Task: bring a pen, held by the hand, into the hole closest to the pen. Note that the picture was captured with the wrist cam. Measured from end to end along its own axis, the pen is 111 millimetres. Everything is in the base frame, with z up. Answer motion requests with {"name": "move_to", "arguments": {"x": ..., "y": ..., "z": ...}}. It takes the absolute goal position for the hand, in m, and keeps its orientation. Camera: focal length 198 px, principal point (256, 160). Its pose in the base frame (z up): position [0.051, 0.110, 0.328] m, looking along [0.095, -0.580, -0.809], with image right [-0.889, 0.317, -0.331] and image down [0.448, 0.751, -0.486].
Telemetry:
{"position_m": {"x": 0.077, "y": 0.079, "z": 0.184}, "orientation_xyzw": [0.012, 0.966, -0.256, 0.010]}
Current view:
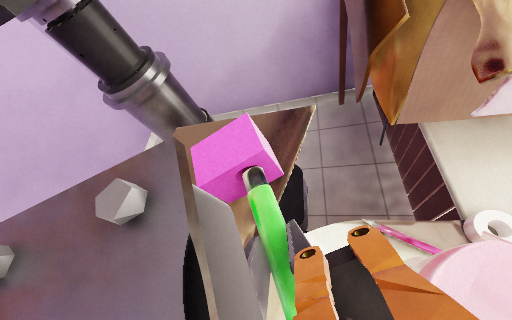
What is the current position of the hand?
{"x": 0.077, "y": 0.079, "z": 0.184}

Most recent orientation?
[0.012, 0.966, -0.256, 0.010]

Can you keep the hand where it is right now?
{"name": "move_to", "arguments": {"x": 0.077, "y": 0.079, "z": 0.184}}
